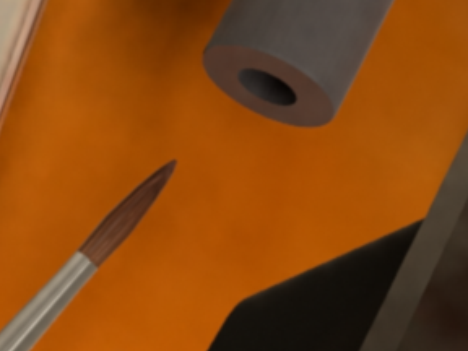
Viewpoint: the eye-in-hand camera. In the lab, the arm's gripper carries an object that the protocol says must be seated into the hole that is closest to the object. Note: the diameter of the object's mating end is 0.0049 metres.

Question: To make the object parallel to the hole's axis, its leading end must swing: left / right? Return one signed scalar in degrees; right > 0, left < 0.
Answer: -13
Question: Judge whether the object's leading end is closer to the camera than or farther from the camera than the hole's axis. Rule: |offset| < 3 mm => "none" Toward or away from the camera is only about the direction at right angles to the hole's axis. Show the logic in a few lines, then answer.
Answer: Leading end at [175, 160], hole at [266, 87]
Gap along the axis ≈ 16.1 mm
Pushed straight in, it lands at [227, 65]
Its miss has a component of 1.7 px closer to the camera
Scale that way ≈ 2.94 px/mm
Offset = 1.7 / 2.94 = 0.6 mm
So: none
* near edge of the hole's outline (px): [273, 75]
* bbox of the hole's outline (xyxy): [237, 68, 296, 105]
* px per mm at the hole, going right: 7.2
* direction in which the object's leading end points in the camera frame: [0.67, -0.72, 0.18]
